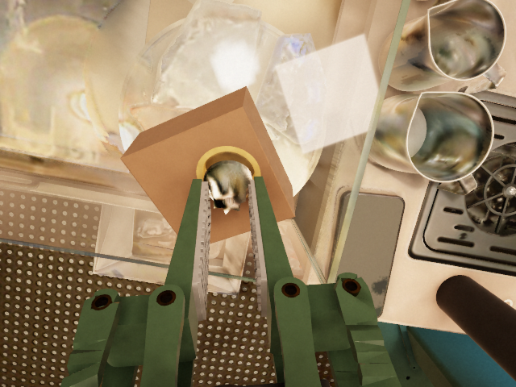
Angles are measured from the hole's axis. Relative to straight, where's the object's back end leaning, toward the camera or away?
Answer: It's leaning away from the camera.

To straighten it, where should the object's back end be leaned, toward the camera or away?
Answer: It should be leaned toward the camera.

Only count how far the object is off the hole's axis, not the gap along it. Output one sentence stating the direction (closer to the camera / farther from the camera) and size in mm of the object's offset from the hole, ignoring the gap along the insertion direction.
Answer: The object is 1.6 mm farther from the camera.

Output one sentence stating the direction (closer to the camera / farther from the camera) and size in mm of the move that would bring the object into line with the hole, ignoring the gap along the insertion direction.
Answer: Move it 1.6 mm closer to the camera.

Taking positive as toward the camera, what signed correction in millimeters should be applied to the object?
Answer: +1.6 mm

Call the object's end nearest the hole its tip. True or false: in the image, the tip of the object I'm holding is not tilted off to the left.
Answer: False
